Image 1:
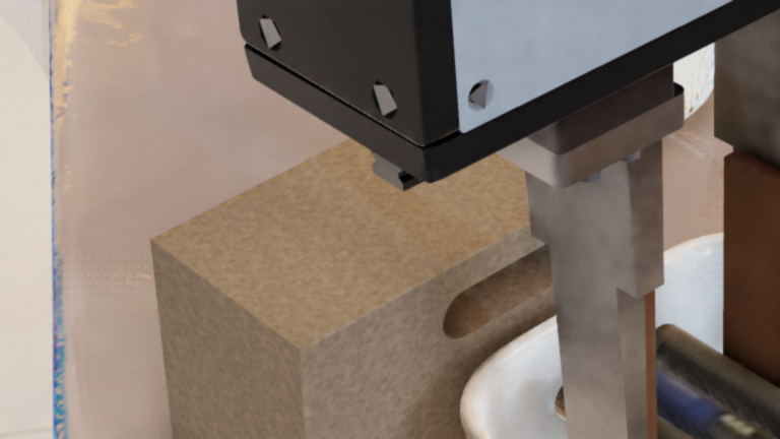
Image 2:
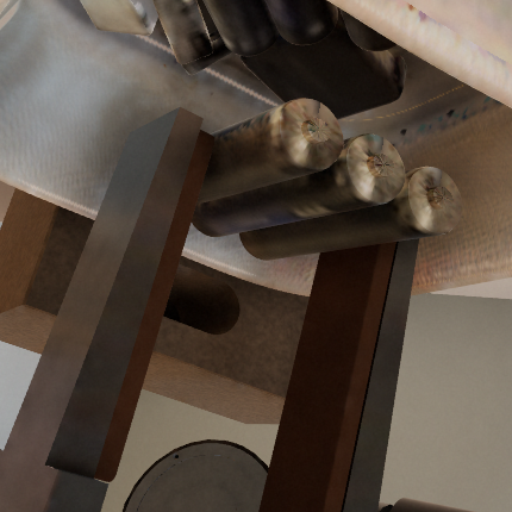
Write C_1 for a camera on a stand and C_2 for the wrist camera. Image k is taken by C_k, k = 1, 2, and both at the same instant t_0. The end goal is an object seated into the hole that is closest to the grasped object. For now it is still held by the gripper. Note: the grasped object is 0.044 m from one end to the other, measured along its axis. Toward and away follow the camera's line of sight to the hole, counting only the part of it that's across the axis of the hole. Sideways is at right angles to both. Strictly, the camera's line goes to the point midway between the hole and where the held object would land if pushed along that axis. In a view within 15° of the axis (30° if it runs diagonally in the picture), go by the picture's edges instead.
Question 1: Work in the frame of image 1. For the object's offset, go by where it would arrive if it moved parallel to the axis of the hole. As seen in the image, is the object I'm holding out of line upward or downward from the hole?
downward

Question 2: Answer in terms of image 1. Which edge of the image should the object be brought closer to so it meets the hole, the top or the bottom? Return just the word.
top

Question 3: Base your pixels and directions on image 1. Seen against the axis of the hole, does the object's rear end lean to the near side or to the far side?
Near side

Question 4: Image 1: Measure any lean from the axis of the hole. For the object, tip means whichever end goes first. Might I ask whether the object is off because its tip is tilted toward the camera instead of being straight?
No

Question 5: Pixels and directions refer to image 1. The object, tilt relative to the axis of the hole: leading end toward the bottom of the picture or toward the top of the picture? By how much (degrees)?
Down, 1°

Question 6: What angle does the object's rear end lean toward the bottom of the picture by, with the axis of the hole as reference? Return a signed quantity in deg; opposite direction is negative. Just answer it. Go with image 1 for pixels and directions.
-1

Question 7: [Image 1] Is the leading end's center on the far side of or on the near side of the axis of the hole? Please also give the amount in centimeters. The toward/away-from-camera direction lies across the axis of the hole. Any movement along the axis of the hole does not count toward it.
Far side, 1.0 cm

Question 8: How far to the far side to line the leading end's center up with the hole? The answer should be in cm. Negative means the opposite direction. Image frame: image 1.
-1.0
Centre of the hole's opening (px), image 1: [508, 288]
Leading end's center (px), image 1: [616, 368]
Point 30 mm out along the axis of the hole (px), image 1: [623, 362]
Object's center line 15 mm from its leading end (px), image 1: [673, 404]
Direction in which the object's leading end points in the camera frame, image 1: [-0.62, -0.39, 0.68]
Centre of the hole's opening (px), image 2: [166, 287]
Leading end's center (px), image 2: [210, 210]
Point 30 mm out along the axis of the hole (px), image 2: [247, 263]
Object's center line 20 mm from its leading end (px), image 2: [276, 193]
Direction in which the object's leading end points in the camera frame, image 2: [-0.51, 0.16, 0.84]
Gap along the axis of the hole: 2.3 cm
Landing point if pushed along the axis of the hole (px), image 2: [153, 235]
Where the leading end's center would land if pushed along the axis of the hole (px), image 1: [530, 312]
